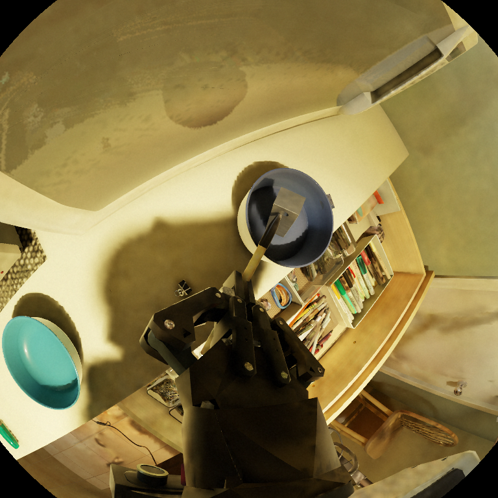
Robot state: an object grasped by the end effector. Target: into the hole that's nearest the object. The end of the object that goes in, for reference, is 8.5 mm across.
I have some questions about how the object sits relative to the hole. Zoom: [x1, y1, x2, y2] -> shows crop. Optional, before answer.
[230, 170, 330, 270]
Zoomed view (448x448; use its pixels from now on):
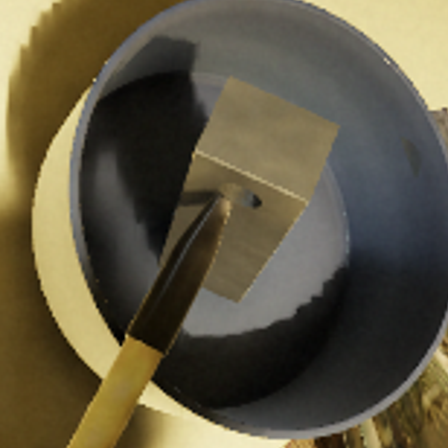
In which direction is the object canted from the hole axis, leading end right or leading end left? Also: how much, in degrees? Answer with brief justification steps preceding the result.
Leading end at [222, 198]
50 mm back along its center line: [106, 418]
If it were straight, that would be at [121, 423]
The difference has a component of 16.2 px left
At about 5.19 px/mm, that's 16.2 / 5.19 = 3.1 mm
Its tail end leans asin(3.1 / 50) = 4° that way, so its leading end points right
=> right, 4°
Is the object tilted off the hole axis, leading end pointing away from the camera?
no
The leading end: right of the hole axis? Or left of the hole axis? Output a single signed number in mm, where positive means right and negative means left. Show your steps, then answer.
Leading end at [222, 198], hole at [240, 195]
Gap along the axis ≈ 1.5 mm
Pushed straight in, it lands at [225, 192]
Its miss has a component of 15.1 px left
Scale that way ≈ 4.95 px/mm
Offset = 15.1 / 4.95 = 3.1 mm
=> -3.1
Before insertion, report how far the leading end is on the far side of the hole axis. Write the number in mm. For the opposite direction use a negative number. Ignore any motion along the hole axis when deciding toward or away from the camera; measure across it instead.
+1.6
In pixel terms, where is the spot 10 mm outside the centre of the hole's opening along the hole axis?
[222, 238]
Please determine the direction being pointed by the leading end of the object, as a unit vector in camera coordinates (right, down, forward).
[0.47, -0.88, 0.07]
